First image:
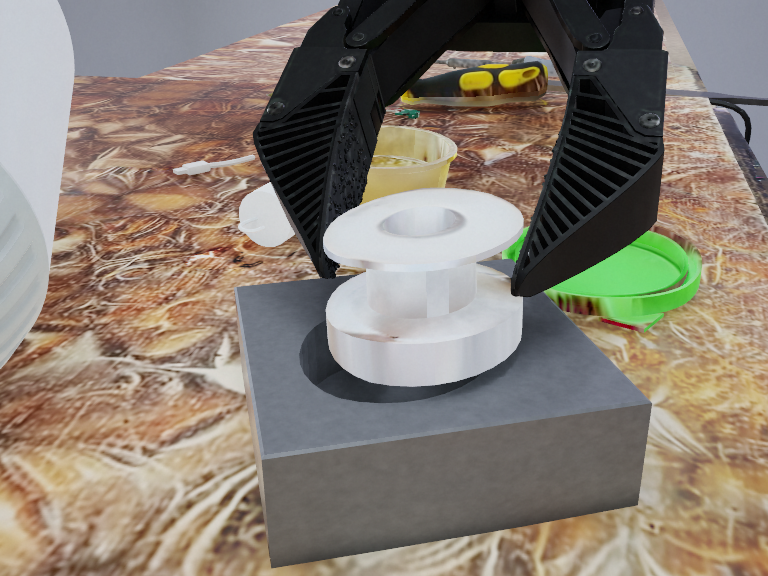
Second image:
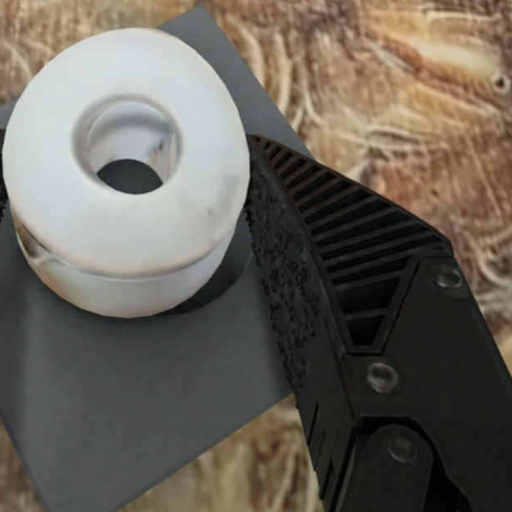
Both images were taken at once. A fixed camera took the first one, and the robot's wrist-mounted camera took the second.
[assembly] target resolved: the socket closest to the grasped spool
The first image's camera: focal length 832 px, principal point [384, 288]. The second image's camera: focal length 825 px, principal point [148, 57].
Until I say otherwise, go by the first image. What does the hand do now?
Move the grasped spool 7.5 mm left. Then push it straight in.
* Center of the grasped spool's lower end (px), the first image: [420, 331]
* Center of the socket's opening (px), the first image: [391, 348]
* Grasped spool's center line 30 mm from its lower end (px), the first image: [417, 225]
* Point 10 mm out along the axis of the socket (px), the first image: [391, 314]
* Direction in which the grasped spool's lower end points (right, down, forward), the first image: [0.04, 0.90, 0.44]
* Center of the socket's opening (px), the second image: [158, 196]
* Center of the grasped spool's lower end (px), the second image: [128, 196]
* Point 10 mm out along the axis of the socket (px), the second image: [160, 182]
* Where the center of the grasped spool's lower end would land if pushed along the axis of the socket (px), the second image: [127, 203]
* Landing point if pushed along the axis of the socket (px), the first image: [420, 348]
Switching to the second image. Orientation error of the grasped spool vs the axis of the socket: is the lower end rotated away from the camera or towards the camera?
Towards
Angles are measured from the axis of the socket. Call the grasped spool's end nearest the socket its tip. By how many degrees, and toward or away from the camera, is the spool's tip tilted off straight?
2 degrees, toward the camera.
